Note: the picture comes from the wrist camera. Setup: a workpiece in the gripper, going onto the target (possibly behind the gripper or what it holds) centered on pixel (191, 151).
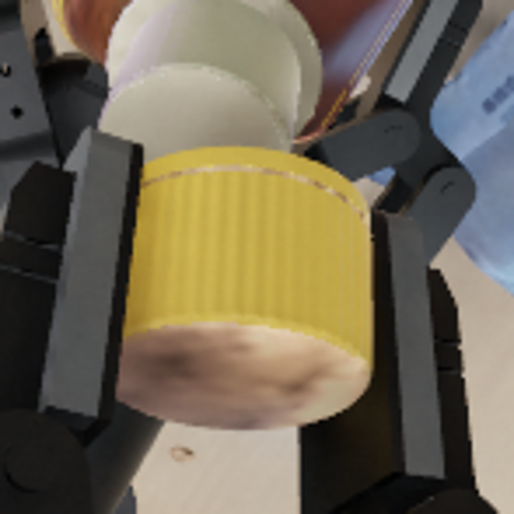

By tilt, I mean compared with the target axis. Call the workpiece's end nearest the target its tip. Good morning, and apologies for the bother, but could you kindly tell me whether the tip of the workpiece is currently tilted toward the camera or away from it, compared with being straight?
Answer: Toward

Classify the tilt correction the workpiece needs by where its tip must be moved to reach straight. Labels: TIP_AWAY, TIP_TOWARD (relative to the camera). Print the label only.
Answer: TIP_AWAY

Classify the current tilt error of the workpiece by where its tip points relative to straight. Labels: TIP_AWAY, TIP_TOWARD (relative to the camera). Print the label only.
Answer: TIP_TOWARD

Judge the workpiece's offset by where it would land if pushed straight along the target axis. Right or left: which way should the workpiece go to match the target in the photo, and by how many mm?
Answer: Left, 7.8 mm

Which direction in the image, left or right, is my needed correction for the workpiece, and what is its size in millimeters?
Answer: Left, 7.8 mm

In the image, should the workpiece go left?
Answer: Yes

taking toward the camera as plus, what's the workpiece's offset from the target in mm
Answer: -1.6 mm

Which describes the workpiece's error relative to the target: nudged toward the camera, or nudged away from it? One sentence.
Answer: It's nudged away from the camera.

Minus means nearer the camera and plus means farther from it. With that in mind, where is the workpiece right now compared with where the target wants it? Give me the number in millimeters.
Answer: +1.6 mm

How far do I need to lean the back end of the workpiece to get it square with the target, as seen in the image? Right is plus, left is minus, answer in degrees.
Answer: -7°

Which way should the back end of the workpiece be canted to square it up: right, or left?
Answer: It should be canted left.

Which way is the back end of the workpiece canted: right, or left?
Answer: It's canted right.
